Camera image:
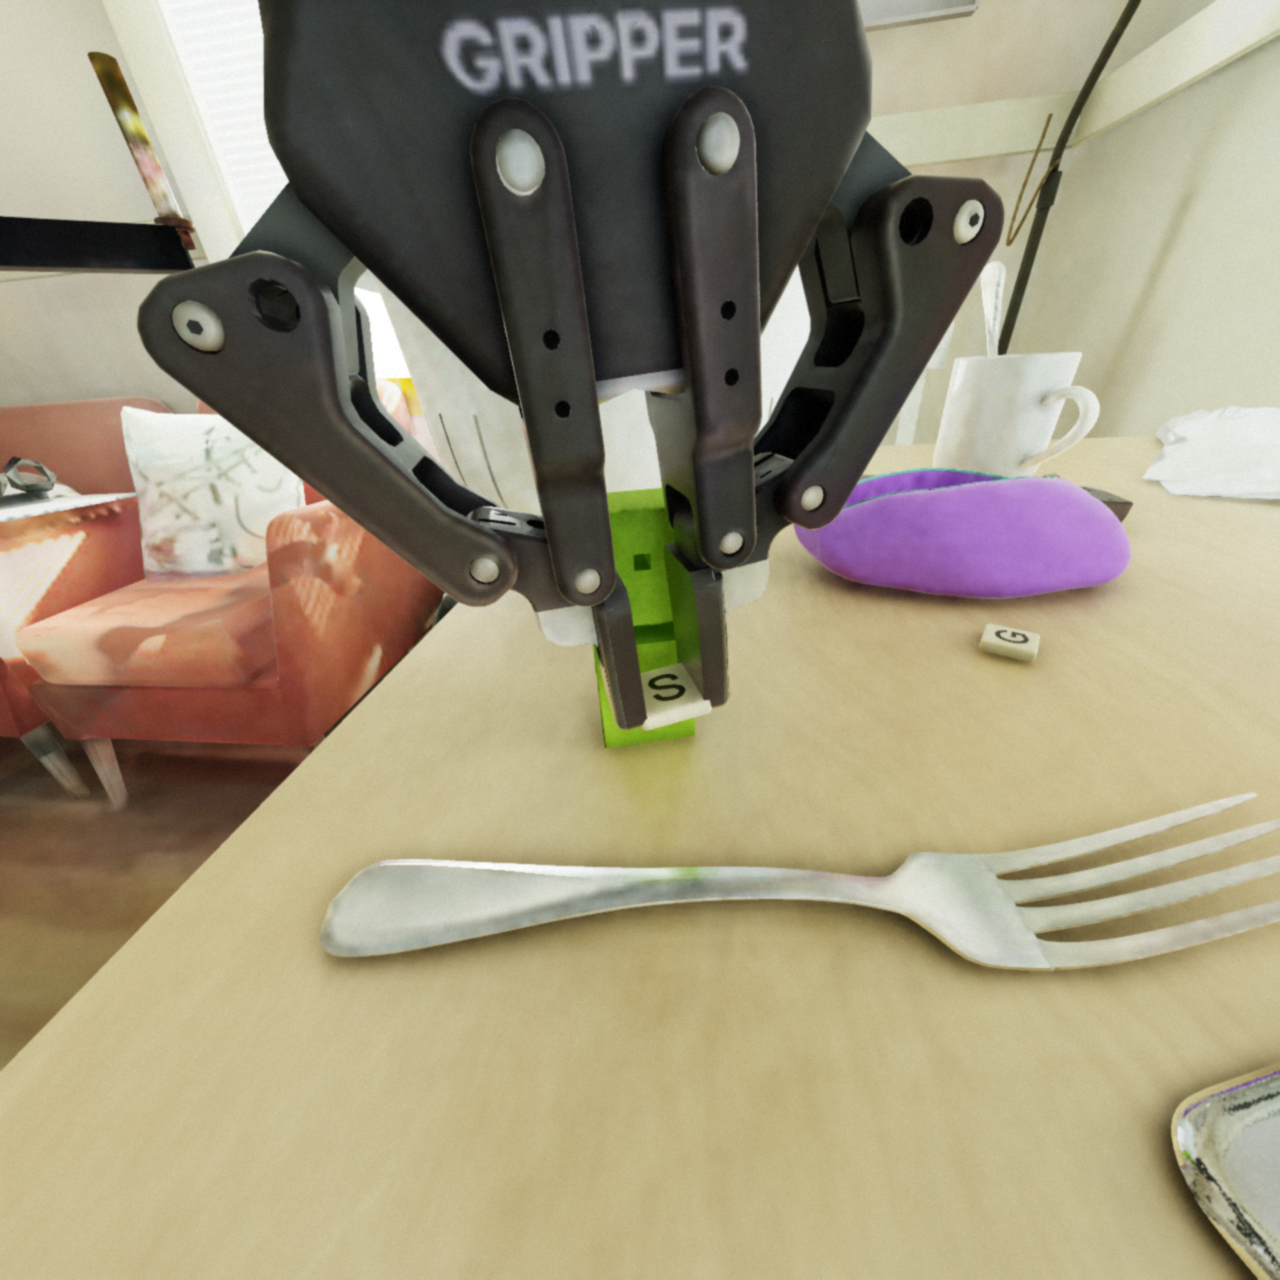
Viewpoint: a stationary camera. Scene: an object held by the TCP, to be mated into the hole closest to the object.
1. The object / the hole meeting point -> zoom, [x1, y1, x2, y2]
[540, 570, 710, 740]
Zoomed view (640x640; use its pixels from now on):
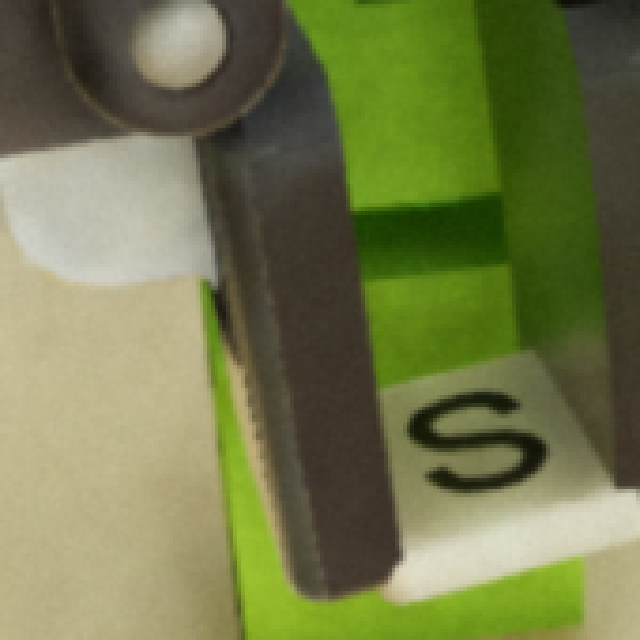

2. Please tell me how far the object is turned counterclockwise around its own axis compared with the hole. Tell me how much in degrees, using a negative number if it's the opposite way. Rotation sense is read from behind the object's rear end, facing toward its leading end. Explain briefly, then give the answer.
Across its leading end, its midline runs from x=321, y=426 to x=562, y=361
Matched to the hole, that would run from x=320, y=415 to x=562, y=372
So it's rolled about 6° counterclockwise
Answer: 6

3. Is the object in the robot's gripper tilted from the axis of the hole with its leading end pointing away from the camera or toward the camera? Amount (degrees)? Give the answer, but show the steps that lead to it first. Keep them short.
If it were straight, the object would be seen about 35° from end-on
It's seen about 37° from end-on
Its rear end leans 37 - 35 = 2° away from the camera, so its leading end points toward the camera
Answer: toward, 2°

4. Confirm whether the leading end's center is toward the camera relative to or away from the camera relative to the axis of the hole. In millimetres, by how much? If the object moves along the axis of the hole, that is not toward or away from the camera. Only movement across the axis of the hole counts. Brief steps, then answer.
Leading end at x=442, y=393, hole at x=399, y=241
Gap along the axis ≈ 12.5 mm
Pushed straight in, it lands at x=414, y=308
Its miss has a component of 68.4 px away from the camera
Scale that way ≈ 10.71 px/mm
Offset = 68.4 / 10.71 = 6.4 mm
Answer: away, 6.4 mm

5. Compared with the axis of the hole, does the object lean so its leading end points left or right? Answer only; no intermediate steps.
left

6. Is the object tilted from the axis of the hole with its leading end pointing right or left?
left

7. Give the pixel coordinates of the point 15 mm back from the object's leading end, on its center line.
x=501, y=514

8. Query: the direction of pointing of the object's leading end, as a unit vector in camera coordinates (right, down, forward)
[-0.23, -0.48, 0.84]

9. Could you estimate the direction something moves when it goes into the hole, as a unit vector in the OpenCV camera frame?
[-0.15, -0.49, 0.86]

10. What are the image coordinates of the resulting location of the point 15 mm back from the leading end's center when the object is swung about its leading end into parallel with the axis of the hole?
x=483, y=516

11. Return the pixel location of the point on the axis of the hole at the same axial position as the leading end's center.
x=427, y=323
